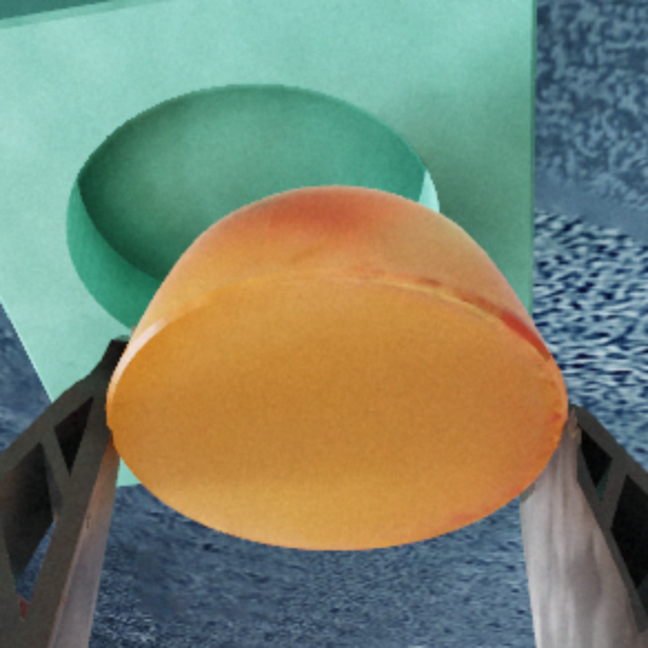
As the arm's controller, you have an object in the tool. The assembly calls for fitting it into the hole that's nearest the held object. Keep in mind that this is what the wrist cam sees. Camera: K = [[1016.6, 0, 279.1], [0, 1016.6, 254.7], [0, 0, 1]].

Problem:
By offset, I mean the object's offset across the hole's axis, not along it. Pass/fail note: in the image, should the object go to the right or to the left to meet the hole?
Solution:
To the left
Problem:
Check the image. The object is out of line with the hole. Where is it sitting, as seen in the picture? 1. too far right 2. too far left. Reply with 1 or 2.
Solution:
1
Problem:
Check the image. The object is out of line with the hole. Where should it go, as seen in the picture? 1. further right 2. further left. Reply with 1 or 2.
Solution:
2
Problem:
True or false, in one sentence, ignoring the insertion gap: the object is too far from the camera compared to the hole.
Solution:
True, it is too far from the camera.
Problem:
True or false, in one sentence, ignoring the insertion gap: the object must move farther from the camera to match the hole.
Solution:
False, it must not move farther from the camera.
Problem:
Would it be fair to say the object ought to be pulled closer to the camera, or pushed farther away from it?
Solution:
pulled
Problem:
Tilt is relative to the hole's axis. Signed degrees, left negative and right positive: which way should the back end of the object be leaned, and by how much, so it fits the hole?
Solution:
+3.6°
